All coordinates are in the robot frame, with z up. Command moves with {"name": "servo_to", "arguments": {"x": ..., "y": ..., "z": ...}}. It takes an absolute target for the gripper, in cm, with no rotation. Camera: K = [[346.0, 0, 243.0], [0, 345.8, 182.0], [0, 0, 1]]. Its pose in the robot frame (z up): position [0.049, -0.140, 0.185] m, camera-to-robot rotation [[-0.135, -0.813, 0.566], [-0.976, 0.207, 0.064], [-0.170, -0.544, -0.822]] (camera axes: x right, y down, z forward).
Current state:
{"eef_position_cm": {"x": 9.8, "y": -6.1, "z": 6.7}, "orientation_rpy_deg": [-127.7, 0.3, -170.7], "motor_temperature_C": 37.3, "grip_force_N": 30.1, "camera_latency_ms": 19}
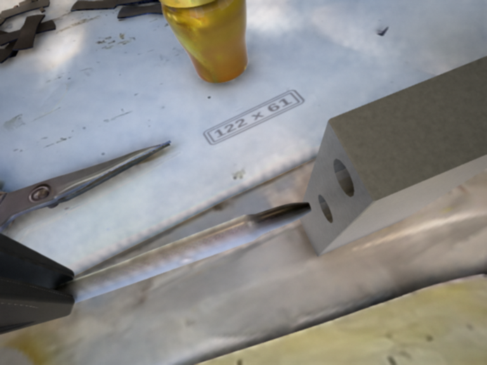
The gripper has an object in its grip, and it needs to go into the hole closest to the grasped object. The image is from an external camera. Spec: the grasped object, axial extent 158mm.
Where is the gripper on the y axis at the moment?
-6.1 cm

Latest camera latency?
19 ms
